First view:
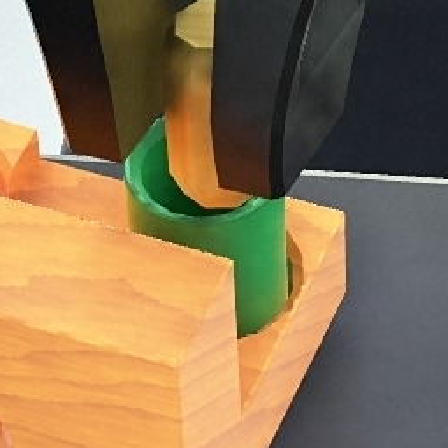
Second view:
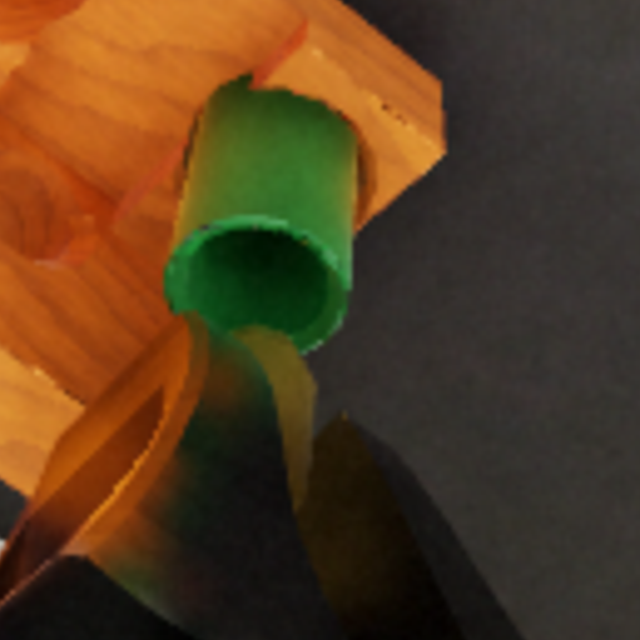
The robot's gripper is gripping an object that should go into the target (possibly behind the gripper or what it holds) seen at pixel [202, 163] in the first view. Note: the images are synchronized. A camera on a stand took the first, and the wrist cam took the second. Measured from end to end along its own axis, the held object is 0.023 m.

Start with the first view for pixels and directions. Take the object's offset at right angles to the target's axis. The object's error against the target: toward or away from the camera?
Toward
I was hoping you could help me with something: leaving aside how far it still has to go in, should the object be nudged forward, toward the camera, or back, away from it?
back
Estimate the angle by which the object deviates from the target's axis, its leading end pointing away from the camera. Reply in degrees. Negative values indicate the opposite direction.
-4
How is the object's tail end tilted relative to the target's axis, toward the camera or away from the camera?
Away
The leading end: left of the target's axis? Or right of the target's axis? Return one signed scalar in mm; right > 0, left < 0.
2.0
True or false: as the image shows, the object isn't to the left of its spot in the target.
True
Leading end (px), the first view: [222, 184]
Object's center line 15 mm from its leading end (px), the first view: [215, 80]
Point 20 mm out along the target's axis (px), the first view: [194, 34]
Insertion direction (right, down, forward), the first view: [0.01, 0.63, 0.77]
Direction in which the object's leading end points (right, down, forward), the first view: [0.02, 0.69, 0.72]
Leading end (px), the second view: [256, 358]
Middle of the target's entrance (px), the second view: [255, 293]
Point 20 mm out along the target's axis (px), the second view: [232, 441]
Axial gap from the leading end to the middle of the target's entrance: 2.5 mm
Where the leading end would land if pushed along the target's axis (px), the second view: [258, 341]
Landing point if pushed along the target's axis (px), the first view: [223, 200]
